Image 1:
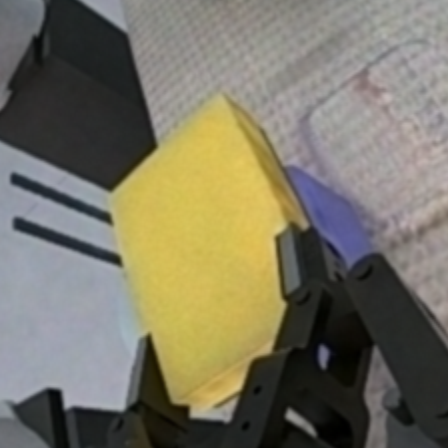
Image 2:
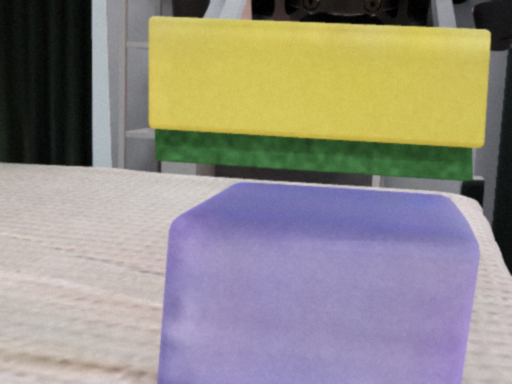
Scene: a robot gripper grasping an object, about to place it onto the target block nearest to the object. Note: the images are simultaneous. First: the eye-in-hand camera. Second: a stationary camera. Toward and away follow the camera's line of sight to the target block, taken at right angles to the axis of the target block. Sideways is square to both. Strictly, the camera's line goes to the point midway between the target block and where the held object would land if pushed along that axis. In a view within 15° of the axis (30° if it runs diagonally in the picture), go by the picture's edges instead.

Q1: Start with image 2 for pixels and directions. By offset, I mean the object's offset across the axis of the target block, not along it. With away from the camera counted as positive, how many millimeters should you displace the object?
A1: -5 mm

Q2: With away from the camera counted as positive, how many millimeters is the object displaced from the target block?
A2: 5 mm

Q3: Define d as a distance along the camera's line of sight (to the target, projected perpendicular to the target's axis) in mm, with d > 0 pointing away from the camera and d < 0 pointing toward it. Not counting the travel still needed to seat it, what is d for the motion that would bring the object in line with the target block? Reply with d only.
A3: -5

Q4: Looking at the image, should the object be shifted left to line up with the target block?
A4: No

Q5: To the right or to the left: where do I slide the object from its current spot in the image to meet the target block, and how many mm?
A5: To the right, 3 mm

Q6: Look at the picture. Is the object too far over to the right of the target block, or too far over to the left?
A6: left
